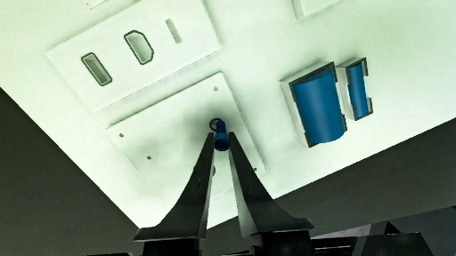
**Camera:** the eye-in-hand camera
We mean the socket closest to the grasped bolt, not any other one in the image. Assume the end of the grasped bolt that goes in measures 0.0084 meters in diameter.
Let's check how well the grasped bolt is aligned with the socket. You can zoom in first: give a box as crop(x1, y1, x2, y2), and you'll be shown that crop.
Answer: crop(160, 70, 260, 170)
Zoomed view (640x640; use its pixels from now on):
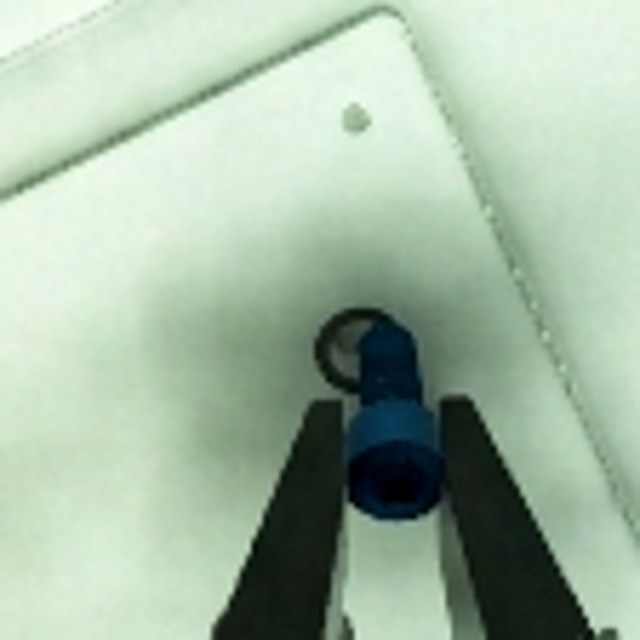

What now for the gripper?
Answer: Tilt the grasped bolt's tail end 5° right and 13° to the near side, pivoting on its leading end. Shift the grasped bolt 4 mm left and 1 mm to the far side. Then push it straight in.

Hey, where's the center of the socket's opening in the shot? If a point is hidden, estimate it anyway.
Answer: (361, 351)

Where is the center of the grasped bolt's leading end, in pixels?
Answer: (386, 347)

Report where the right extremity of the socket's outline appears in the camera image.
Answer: (392, 345)

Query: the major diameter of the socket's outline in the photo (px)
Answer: 63

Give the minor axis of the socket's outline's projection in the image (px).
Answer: 59

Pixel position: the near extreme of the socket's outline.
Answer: (355, 321)

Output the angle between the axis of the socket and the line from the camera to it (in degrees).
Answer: 20

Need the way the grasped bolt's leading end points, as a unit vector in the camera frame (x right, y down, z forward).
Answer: [-0.07, -0.56, 0.82]

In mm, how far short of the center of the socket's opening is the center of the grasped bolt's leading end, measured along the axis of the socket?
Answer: 2 mm

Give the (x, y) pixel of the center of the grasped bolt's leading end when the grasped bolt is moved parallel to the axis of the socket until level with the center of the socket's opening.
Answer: (385, 342)

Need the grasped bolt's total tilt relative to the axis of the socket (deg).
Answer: 14

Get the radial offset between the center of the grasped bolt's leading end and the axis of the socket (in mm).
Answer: 4
